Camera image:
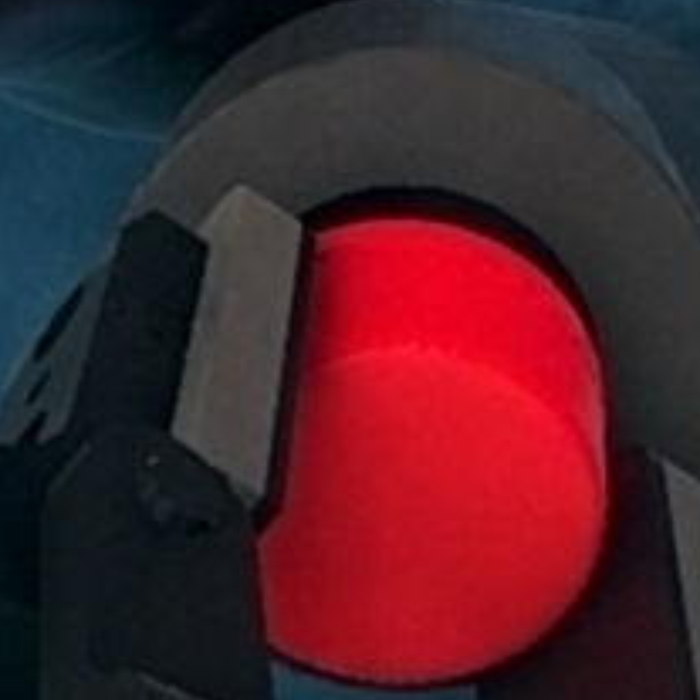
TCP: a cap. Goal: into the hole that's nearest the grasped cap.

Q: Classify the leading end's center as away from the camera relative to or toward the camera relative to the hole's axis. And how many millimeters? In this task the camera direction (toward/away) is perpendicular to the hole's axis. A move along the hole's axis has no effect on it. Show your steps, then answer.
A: Leading end at (403, 393), hole at (409, 373)
Gap along the axis ≈ 10.9 mm
Pushed straight in, it lands at (405, 353)
Its miss has a component of 20.3 px toward the camera
Scale that way ≈ 11.89 px/mm
Offset = 20.3 / 11.89 = 1.7 mm
Answer: Toward, 1.7 mm
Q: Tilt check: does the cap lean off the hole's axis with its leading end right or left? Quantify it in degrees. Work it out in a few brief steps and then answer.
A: Leading end at (403, 393)
10 mm back along its center line: (398, 468)
If it were straight, that would be at (401, 433)
The difference has a component of 1.0 px left
At about 13.36 px/mm, that's 1.0 / 13.36 = 0.1 mm
Its back end leans asin(0.1 / 10) = 1° that way, so its leading end points right
Answer: Right, 1°
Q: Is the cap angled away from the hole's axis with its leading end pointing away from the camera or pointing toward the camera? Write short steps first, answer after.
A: Leading end at (403, 393)
10 mm back along its center line: (398, 468)
If it were straight, that would be at (401, 433)
The difference has a component of 36.3 px away from the camera
At about 13.21 px/mm, that's 36.3 / 13.21 = 2.7 mm
Its back end leans asin(2.7 / 10) = 16° that way, so its leading end points toward the camera
Answer: Toward
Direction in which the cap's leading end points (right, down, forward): [0.02, -0.31, 0.95]
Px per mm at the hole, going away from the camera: 11.9
